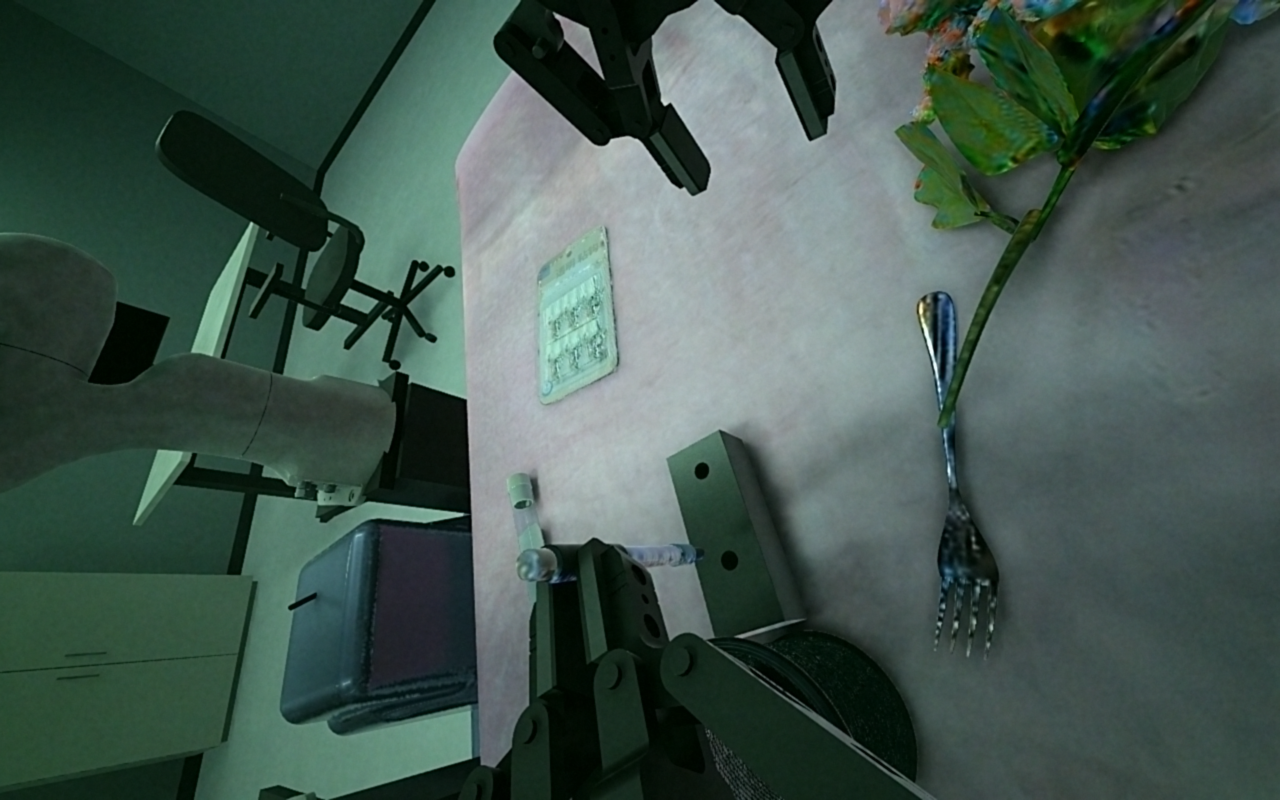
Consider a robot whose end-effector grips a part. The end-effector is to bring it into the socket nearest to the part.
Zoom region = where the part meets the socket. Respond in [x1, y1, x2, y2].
[630, 480, 750, 600]
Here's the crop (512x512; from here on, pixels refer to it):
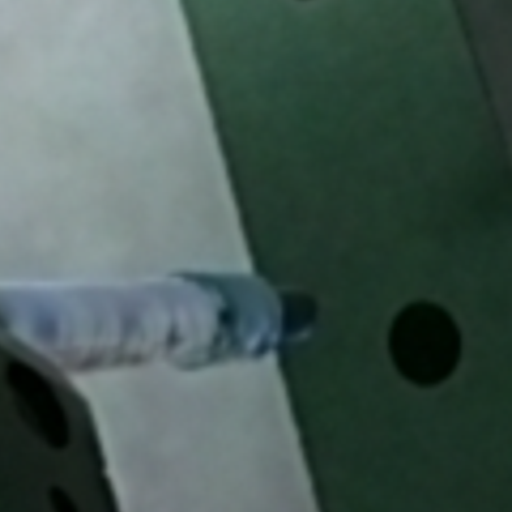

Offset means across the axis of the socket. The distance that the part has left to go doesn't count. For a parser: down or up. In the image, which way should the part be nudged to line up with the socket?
down

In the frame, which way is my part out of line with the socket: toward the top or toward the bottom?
top
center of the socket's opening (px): (424, 343)

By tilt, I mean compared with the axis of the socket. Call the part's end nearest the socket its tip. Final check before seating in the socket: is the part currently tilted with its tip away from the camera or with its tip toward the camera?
It is tilted with its tip 14° away from the camera.

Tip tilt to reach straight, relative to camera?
14° toward the camera.

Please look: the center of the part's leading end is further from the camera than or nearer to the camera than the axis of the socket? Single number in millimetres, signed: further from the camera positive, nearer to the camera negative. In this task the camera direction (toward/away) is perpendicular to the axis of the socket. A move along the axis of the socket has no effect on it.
1
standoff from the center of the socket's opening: 30 mm

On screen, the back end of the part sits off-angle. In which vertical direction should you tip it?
Up

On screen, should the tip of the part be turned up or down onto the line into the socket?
down
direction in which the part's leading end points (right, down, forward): [0.44, 0.25, 0.86]
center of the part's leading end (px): (298, 312)
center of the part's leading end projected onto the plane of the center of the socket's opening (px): (420, 324)
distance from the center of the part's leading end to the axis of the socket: 2 mm
